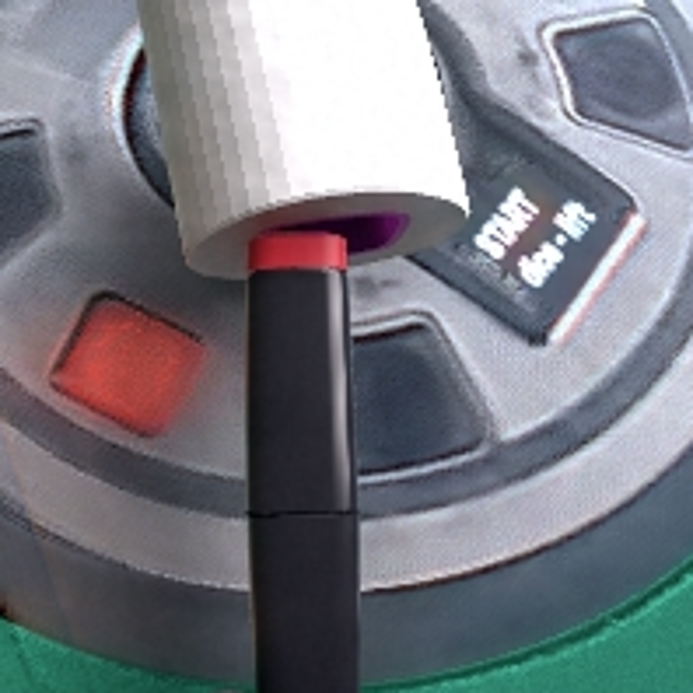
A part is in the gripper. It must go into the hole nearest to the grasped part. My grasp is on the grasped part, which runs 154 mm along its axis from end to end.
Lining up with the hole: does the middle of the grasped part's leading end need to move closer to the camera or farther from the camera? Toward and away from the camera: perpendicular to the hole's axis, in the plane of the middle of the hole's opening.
farther
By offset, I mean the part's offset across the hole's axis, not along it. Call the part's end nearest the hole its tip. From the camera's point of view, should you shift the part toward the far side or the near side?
The far side
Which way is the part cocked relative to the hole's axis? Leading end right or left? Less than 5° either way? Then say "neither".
right
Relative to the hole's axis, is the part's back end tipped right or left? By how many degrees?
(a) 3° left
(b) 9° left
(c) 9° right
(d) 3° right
b
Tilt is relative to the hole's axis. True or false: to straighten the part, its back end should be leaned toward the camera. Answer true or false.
true
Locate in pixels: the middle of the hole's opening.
(328, 239)
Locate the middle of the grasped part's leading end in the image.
(294, 239)
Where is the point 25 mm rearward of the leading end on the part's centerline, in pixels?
(299, 419)
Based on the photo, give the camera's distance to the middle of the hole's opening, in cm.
11.3 cm
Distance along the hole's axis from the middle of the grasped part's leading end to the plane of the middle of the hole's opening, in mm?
1.2 mm
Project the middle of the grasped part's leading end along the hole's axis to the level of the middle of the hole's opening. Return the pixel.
(293, 231)
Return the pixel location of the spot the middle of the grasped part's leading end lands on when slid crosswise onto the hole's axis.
(329, 247)
